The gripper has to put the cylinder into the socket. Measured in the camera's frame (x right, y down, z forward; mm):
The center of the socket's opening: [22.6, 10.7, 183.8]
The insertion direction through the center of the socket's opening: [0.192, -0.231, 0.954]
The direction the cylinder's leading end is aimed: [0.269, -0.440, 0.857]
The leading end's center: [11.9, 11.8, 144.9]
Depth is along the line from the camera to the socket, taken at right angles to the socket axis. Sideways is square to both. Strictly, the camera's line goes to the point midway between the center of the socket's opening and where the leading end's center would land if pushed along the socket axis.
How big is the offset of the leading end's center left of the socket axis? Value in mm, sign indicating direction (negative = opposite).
5.2

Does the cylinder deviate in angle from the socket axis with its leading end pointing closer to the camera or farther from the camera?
Closer

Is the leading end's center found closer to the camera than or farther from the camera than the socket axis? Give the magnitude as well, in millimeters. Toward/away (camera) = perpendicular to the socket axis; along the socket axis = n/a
Closer, 7.0 mm

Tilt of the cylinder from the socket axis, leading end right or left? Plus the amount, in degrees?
Right, 1.3°
